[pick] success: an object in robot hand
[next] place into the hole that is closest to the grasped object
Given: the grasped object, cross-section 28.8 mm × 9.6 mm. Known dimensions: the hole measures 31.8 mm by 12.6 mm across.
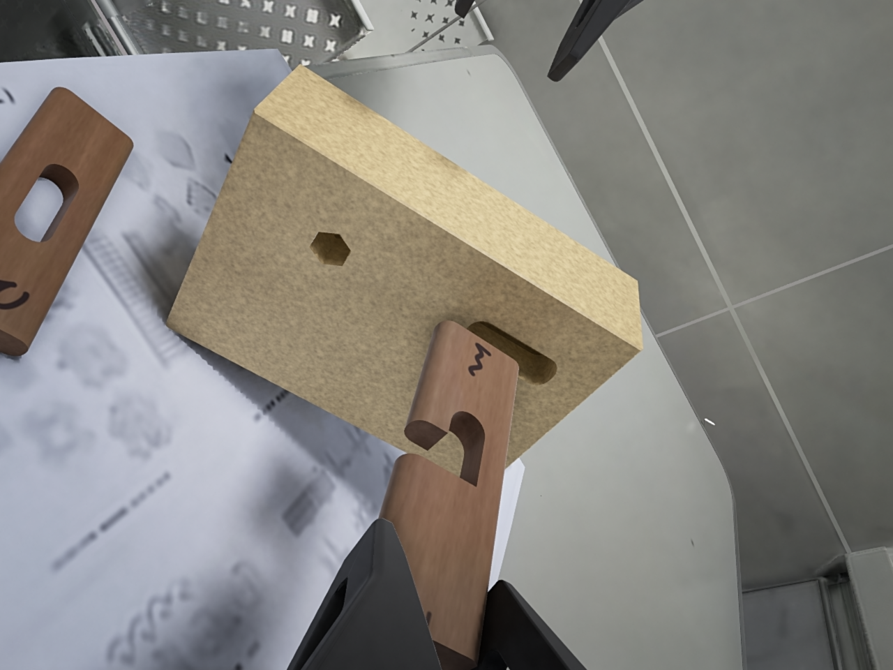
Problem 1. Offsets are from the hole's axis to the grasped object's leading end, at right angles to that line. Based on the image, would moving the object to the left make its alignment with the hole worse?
Yes
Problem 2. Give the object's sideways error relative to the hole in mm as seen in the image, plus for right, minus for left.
-10.1 mm
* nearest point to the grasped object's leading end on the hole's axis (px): [507, 368]
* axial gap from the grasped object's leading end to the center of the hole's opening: 6.8 mm
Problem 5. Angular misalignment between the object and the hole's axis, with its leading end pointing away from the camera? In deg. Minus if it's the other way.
-1
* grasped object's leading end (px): [476, 350]
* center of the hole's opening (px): [509, 354]
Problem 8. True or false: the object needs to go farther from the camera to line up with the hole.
True
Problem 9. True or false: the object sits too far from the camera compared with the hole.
False
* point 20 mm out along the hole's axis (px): [503, 399]
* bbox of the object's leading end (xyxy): [433, 320, 518, 378]
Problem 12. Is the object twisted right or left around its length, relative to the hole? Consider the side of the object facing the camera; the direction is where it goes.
right
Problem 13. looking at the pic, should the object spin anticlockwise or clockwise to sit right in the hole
anticlockwise
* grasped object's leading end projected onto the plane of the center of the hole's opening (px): [479, 336]
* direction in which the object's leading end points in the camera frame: [0.17, -0.64, 0.75]
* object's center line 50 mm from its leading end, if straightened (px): [448, 483]
